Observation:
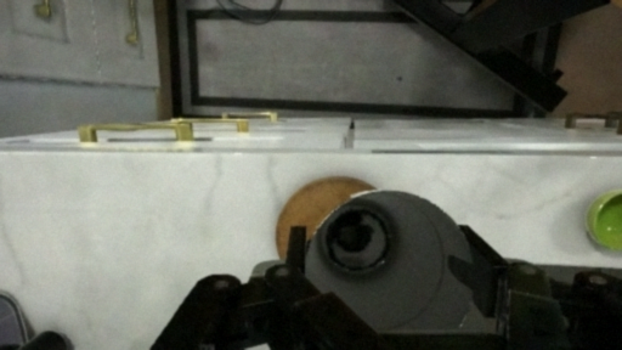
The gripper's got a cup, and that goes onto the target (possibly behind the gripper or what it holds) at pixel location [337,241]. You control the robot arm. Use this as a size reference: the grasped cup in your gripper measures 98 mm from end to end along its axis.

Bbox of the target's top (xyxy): [275, 178, 403, 299]
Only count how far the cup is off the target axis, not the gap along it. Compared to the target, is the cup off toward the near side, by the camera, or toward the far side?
Toward the near side, 17 mm.
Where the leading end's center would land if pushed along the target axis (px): (356, 222)
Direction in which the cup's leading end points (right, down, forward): [0.00, 0.03, 1.00]
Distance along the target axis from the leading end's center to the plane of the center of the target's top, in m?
Can't tell exactly at this size: about 0.029 to 0.058 m. A closer look would help.
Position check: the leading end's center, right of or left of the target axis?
Right
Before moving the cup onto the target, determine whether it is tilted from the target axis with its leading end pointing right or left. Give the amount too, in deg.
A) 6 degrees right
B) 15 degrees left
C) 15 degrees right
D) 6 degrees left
D
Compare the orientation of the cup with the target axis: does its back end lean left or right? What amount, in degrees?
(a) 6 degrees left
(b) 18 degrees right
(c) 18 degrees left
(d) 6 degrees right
d
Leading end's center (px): (356, 238)
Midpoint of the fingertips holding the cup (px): (374, 241)
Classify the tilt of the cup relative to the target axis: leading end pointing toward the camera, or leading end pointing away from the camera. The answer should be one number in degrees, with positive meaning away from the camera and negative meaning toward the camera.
+13
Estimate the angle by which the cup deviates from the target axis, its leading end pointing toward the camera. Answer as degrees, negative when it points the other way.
-13
